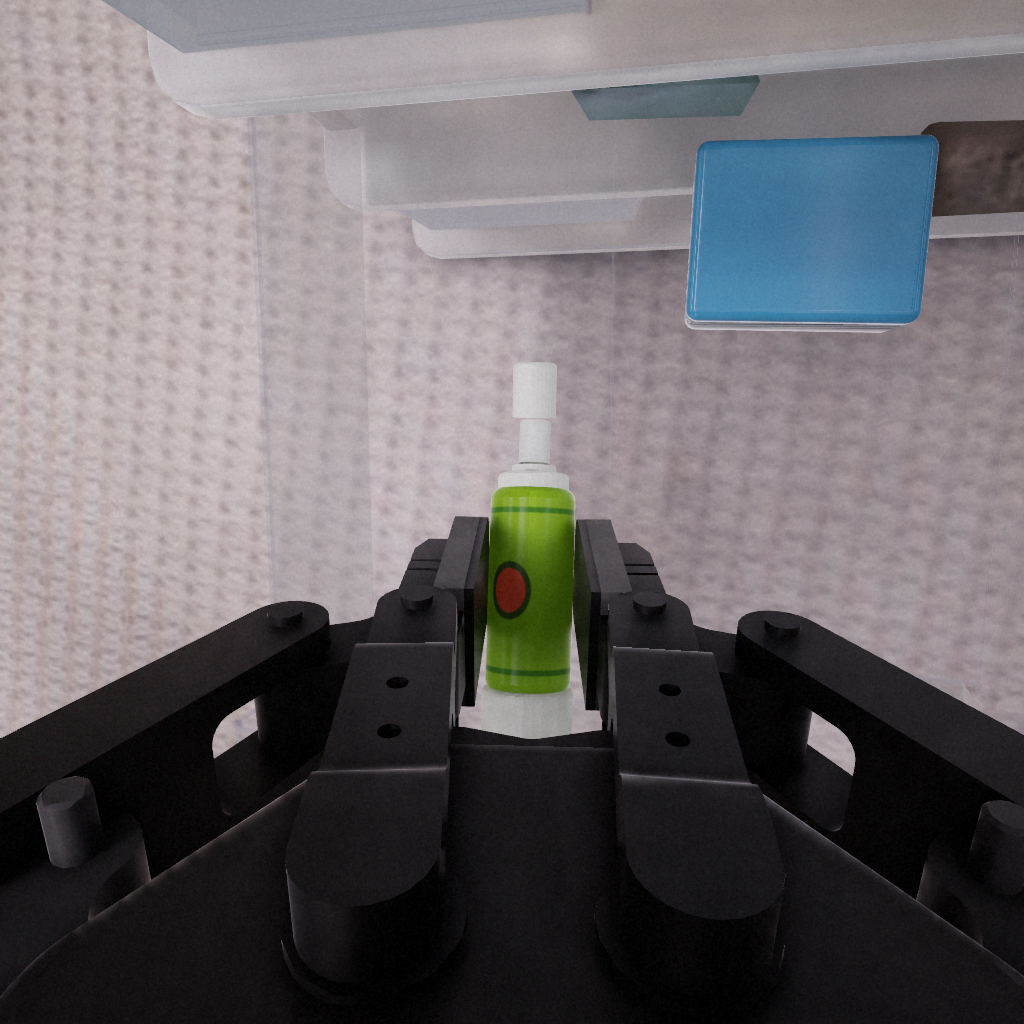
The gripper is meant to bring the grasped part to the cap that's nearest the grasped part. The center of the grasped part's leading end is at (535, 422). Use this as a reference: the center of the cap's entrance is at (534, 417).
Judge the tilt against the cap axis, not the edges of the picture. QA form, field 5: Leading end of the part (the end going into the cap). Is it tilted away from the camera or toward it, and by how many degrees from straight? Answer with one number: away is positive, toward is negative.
11°
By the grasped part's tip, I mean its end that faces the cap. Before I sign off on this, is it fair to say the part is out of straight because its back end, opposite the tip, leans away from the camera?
No
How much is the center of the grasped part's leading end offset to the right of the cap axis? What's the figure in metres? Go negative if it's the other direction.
0.0003
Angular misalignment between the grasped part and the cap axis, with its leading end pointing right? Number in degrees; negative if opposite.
1
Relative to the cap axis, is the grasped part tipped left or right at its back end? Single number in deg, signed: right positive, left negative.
-1
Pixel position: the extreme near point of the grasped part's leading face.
(535, 419)
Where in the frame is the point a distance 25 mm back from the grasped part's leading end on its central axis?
(532, 541)
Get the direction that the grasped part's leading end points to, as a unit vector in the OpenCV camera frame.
[0.03, -1.00, 0.06]
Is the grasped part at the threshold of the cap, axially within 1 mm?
yes
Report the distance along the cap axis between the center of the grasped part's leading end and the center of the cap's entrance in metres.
0.0009 m
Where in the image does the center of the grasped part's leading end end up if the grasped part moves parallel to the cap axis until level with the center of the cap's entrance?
(535, 417)
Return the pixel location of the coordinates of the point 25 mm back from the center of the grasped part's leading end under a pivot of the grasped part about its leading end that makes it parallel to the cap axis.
(533, 539)
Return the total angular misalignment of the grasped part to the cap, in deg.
12°
